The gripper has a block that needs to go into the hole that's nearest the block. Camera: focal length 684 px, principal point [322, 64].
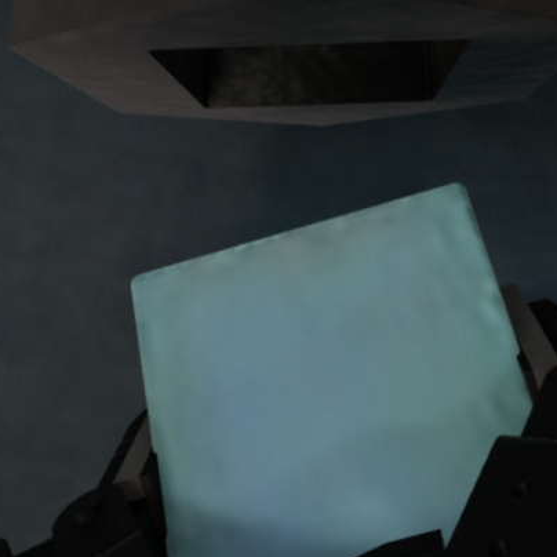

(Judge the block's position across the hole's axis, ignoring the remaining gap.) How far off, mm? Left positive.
-1 mm

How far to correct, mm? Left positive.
1 mm

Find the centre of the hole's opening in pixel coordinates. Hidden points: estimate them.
[314, 80]

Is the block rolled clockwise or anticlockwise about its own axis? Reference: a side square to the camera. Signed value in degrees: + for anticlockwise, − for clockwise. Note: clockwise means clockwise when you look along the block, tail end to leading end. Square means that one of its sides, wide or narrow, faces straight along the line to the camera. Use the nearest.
8

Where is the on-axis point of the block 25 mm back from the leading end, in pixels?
[347, 353]

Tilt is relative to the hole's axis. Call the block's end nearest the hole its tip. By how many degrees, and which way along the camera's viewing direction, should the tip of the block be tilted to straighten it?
9° toward the camera

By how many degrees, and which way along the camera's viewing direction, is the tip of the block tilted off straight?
9° away from the camera

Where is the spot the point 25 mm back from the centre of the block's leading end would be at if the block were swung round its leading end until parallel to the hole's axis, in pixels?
[323, 355]

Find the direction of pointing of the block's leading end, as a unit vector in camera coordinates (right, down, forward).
[-0.25, -0.89, 0.39]

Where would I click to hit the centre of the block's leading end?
[321, 246]

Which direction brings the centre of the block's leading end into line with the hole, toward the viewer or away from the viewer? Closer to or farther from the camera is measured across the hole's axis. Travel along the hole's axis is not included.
away

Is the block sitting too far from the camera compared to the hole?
No

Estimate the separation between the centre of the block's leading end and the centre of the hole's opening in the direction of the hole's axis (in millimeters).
43

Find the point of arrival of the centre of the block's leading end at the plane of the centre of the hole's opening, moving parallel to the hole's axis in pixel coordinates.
[316, 76]

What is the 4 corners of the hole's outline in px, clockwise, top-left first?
[146, 50], [471, 38], [432, 101], [205, 108]

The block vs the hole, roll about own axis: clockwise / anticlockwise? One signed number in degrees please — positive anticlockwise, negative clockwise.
7

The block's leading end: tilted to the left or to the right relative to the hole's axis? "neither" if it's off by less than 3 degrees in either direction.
left

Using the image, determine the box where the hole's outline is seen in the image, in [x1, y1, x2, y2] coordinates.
[146, 38, 471, 108]

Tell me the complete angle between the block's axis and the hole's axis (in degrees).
15
